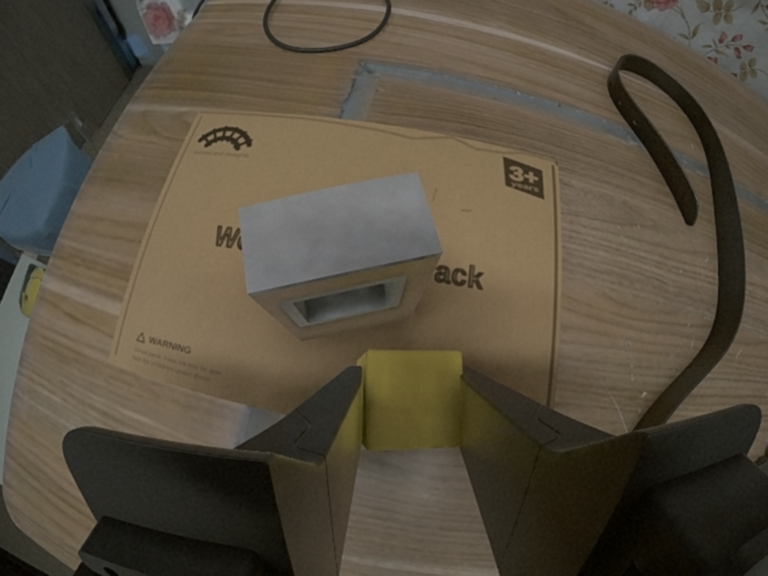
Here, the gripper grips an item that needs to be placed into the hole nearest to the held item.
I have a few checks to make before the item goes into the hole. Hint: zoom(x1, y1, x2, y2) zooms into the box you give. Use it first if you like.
zoom(240, 140, 530, 430)
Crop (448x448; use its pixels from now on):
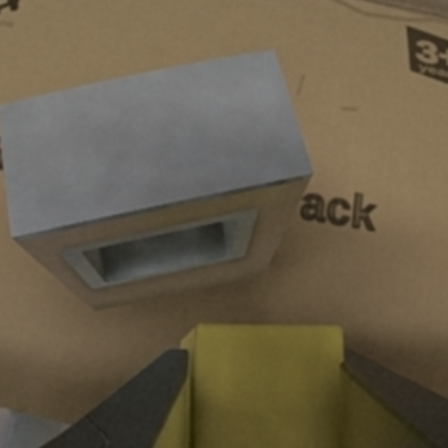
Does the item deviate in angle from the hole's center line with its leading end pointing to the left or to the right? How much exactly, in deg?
13° right
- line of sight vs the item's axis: 84°
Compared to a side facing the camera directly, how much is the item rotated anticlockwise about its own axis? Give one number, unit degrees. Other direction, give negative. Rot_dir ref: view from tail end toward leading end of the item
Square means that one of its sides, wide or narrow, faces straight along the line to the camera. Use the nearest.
-13
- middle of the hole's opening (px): (164, 254)
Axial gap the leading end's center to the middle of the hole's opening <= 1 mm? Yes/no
no
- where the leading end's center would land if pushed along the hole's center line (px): (232, 239)
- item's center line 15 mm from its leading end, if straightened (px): (274, 411)
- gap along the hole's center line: 18.3 mm
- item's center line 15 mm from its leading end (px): (255, 413)
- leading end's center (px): (255, 332)
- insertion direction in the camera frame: [-0.23, -0.94, 0.27]
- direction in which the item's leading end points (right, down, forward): [0.00, -0.96, 0.28]
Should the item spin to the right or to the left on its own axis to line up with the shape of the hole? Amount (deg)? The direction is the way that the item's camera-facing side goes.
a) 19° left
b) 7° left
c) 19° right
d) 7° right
b
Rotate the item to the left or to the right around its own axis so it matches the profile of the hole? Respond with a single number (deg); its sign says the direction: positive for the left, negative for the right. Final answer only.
7
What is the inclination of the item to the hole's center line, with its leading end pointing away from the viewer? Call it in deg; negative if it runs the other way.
1
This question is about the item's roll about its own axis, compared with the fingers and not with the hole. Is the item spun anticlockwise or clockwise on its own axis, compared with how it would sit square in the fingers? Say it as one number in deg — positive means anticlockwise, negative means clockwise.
-8
